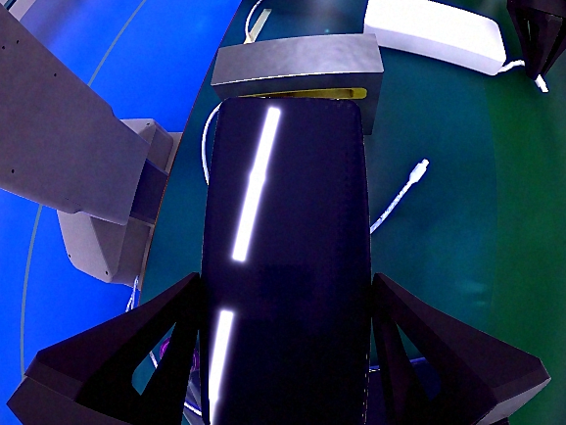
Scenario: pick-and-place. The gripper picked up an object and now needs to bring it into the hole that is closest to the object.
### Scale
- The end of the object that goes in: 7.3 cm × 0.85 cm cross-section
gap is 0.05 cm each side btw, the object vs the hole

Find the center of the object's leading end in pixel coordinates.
[290, 99]
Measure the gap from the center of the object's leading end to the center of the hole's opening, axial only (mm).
24.2
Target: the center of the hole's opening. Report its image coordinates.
[297, 96]
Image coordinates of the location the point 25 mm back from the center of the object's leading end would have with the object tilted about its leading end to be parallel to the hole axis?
[288, 141]
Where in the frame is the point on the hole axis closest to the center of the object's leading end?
[296, 127]
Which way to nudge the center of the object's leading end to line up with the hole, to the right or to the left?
right
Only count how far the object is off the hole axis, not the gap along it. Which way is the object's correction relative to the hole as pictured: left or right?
Right
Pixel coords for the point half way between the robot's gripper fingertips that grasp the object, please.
[285, 286]
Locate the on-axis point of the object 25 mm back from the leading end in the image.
[289, 141]
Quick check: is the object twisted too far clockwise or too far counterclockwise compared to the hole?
clockwise
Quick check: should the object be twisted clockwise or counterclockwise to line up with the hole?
counterclockwise
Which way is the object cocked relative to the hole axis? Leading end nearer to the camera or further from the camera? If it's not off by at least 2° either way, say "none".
none
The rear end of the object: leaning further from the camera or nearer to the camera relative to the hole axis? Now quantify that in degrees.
0°
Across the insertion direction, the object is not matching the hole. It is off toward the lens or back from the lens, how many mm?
Toward the lens, 29.3 mm.
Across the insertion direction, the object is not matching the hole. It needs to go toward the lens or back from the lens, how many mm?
Back from the lens, 29.3 mm.
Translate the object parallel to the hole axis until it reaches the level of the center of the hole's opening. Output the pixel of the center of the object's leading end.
[291, 66]
